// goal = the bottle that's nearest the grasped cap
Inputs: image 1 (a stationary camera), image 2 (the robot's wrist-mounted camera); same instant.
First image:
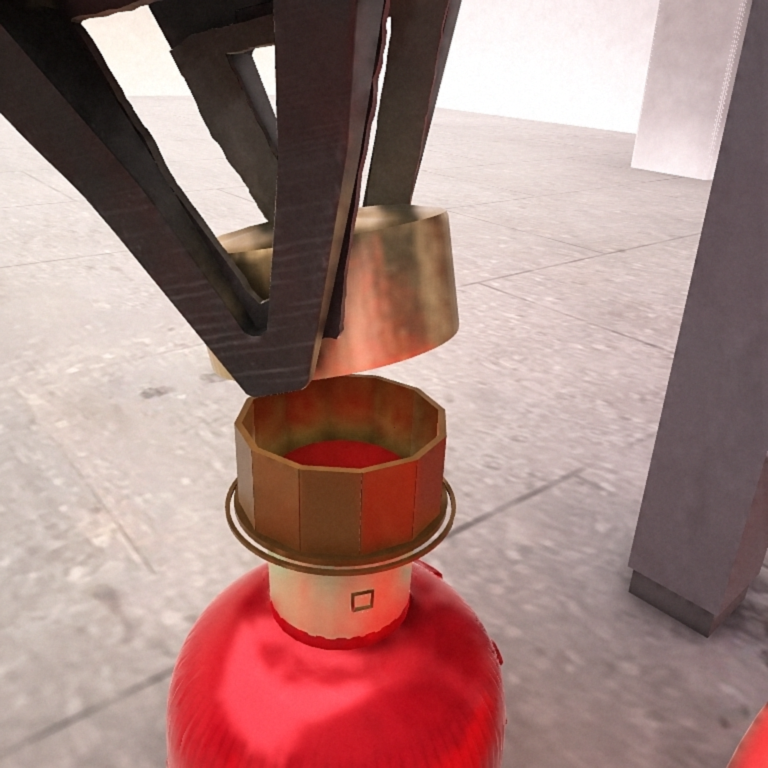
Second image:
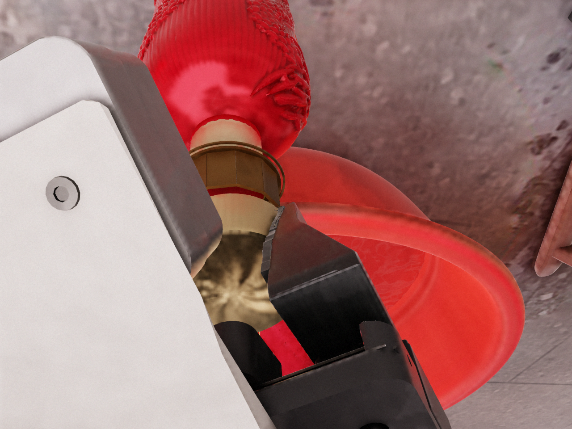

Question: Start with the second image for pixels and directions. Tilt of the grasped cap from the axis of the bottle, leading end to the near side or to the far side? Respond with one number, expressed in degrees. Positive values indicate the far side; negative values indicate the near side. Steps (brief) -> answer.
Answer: If it were straight, the grasped cap would be seen about 52° from end-on
It's seen about 39° from end-on
Its rear end leans 52 - 39 = 13° to the near side, so its leading end points to the far side
So: 13
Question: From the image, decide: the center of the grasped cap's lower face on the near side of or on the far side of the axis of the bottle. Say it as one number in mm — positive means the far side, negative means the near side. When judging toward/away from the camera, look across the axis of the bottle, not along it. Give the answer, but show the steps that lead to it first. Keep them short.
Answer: The second image: leading end at (231, 246), bottle at (229, 221)
The first image: leading end at (336, 344), bottle at (343, 415)
Let g be the gap along the axis, d the offset away from the second image's camera, and s the offset to the right in the second image
s ≈ 0.7 mm
In the second image it looks 9.3 mm out along the axis: 0.76 g + 0.65 d = 9.3
In the first image it looks 13.6 mm out along the axis: 0.88 g - 0.31 d + 0.35 s = 13.6
Solving: g = 14.3 mm, d = -2.4 mm
So: -2.4
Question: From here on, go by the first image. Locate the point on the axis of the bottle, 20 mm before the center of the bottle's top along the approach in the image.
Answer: (343, 320)
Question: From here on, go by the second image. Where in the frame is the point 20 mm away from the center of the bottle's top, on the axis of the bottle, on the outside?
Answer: (230, 263)
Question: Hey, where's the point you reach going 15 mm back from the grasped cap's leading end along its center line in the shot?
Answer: (232, 273)
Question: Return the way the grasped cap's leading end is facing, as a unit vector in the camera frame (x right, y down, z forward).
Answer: [-0.10, -0.58, 0.81]
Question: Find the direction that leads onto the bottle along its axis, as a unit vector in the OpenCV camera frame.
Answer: [-0.09, -0.75, 0.65]
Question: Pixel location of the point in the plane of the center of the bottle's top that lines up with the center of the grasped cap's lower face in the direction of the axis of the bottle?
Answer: (230, 217)
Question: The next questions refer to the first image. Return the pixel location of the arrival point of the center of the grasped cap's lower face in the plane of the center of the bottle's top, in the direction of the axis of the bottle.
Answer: (336, 410)
